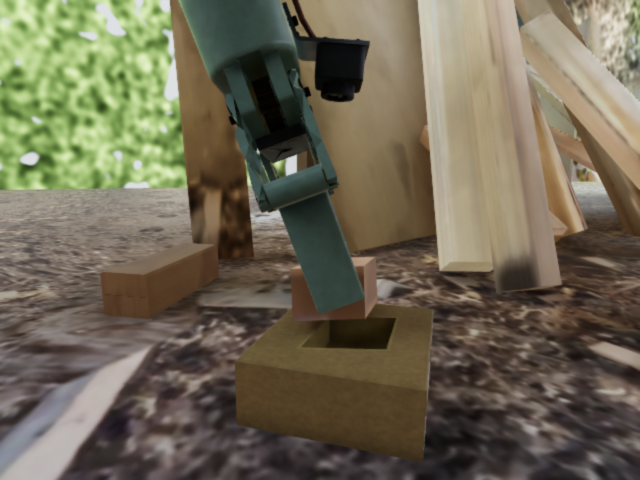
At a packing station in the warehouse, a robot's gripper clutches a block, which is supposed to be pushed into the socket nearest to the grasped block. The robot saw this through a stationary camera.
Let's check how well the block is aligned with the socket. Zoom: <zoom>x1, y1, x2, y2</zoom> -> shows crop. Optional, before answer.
<zoom>250, 210, 450, 410</zoom>
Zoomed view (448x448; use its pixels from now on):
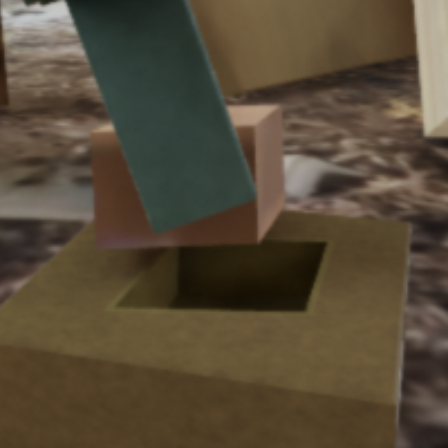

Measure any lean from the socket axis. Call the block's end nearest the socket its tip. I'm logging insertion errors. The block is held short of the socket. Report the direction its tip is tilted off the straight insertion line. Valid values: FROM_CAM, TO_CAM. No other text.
TO_CAM

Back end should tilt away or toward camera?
toward

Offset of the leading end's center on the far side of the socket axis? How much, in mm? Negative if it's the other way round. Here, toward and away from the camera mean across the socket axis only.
16.6

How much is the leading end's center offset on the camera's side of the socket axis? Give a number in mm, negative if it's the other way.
-16.6
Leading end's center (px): [198, 225]
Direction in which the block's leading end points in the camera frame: [0.04, 1.00, 0.08]
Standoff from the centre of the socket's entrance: 4.6 mm
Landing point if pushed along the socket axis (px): [197, 243]
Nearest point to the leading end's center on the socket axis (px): [230, 252]
